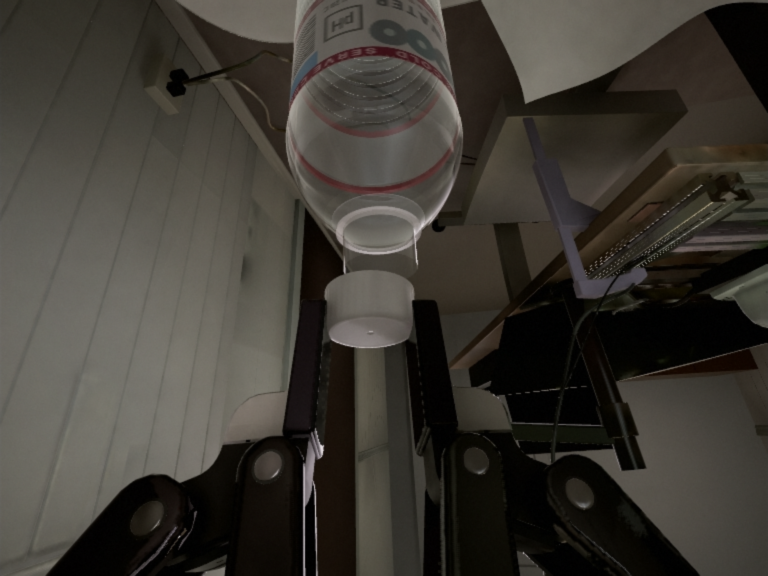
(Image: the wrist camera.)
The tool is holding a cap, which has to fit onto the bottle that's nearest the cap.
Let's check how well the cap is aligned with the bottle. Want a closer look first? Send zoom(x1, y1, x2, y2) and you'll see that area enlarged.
zoom(260, 150, 470, 360)
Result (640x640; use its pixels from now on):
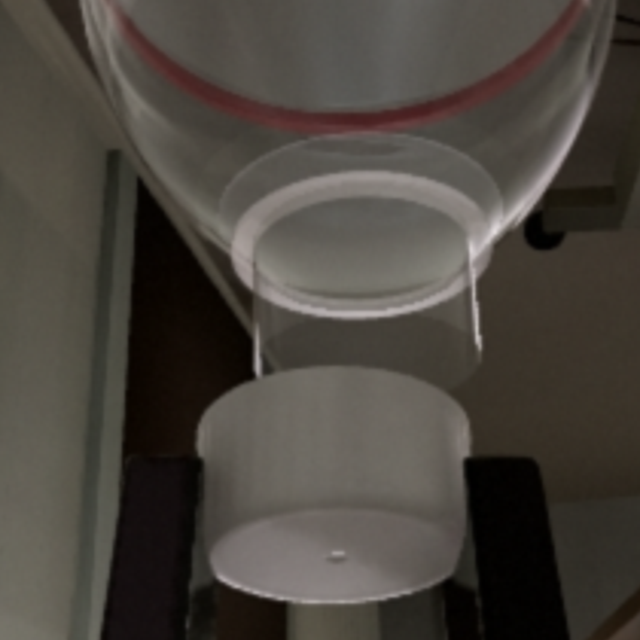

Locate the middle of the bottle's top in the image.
[362, 260]

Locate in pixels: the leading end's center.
[334, 440]

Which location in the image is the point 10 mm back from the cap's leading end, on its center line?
[336, 530]

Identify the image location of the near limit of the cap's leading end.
[329, 366]

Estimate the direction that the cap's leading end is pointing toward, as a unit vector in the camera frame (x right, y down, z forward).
[-0.04, -0.87, 0.50]

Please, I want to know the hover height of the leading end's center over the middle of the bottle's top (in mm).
21.2

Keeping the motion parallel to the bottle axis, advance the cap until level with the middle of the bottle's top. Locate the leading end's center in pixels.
[329, 259]

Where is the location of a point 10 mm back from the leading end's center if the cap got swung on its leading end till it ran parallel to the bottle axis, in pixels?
[337, 535]

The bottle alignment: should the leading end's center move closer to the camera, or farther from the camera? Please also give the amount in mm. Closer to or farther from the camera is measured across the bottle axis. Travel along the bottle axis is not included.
0.2 mm farther

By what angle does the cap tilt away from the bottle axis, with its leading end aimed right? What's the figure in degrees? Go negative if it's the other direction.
0

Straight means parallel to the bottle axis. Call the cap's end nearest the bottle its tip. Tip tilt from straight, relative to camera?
8° away from the camera.

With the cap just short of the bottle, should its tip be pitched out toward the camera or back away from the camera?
Out toward the camera
